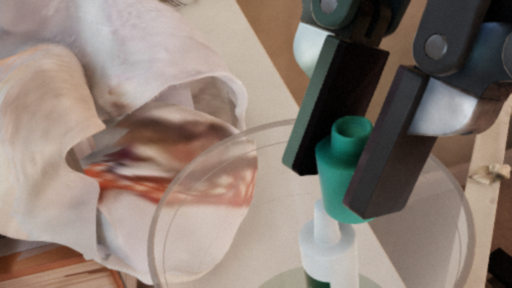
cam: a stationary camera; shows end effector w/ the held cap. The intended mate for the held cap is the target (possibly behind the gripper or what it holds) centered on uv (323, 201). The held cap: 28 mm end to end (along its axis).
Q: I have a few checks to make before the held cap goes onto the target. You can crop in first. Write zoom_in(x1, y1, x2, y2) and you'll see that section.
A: zoom_in(290, 80, 450, 240)
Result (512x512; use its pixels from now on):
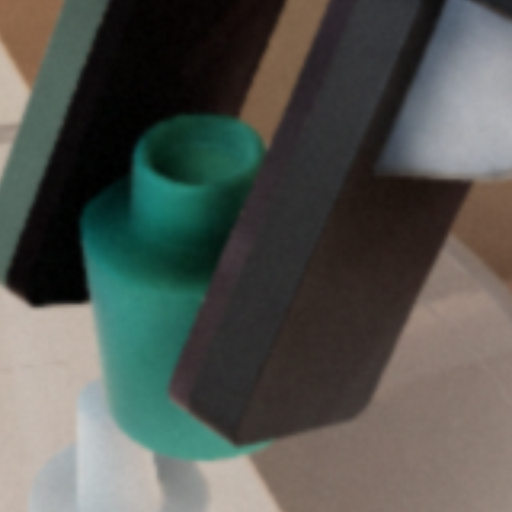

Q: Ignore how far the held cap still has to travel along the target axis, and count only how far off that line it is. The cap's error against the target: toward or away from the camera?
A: Toward

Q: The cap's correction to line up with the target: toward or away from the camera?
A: Away
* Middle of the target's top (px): (108, 388)
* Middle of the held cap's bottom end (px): (207, 390)
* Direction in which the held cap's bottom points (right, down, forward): [0.14, 0.76, 0.64]
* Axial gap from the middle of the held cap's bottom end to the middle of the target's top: 3 mm
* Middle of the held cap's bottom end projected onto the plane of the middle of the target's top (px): (208, 412)
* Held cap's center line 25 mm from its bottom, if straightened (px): (201, 174)
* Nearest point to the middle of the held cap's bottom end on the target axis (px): (106, 366)
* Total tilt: 0°
